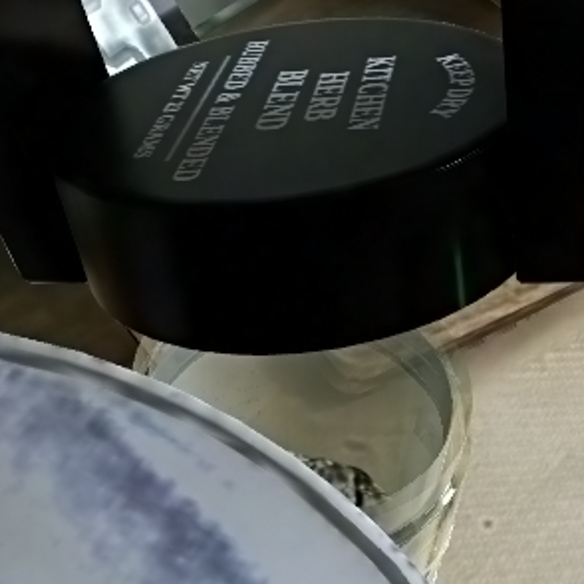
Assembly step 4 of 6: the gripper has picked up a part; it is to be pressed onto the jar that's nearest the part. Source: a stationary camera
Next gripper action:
Swing the part's upper end 13 deg right and 17 deg toward the camera, pivoting on its leading end. Then slide it straight on.
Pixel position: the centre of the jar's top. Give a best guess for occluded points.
[306, 382]
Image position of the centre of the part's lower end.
[317, 230]
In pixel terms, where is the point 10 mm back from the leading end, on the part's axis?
[300, 137]
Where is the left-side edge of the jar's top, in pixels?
[131, 367]
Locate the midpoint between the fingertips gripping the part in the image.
[321, 247]
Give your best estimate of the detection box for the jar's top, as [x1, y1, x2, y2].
[132, 260, 471, 524]
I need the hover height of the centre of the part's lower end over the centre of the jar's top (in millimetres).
25.8 mm
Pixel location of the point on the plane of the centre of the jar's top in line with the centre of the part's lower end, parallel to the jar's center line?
[308, 383]
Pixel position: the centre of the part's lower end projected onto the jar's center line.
[315, 229]
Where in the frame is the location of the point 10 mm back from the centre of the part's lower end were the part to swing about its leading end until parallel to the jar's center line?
[322, 153]
